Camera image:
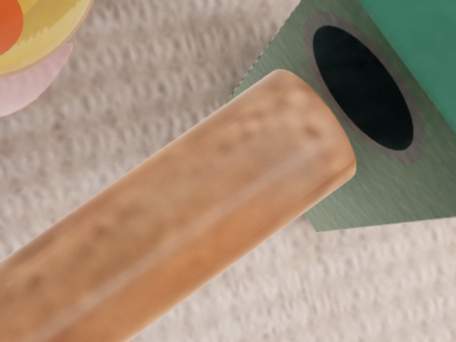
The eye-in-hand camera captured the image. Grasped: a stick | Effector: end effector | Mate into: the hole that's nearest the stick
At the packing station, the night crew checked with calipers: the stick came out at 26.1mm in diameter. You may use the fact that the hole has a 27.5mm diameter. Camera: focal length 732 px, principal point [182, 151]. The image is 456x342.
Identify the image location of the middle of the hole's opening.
[360, 89]

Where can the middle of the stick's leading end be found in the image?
[314, 122]

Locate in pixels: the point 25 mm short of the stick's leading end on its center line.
[213, 194]

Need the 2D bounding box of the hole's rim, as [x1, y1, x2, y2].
[312, 25, 413, 150]

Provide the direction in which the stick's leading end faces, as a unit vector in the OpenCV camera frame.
[0.81, -0.57, 0.13]

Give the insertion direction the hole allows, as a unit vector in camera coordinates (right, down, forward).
[0.81, -0.56, 0.15]

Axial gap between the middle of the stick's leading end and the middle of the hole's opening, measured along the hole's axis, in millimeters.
7.3 mm

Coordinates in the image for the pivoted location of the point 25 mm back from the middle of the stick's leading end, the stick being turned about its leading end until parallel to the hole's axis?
[213, 193]

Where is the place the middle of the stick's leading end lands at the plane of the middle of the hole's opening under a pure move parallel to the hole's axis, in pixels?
[343, 102]

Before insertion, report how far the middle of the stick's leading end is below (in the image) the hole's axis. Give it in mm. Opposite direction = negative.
0.1

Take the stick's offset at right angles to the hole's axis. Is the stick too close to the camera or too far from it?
Too far

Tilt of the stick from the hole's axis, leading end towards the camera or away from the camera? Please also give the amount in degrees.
1 degree towards

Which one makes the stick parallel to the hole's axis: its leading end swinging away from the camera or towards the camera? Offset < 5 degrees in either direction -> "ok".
ok

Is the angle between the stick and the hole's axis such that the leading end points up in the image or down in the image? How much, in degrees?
0 degrees

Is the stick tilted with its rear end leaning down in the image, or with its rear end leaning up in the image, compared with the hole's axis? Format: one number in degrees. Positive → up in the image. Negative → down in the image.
0
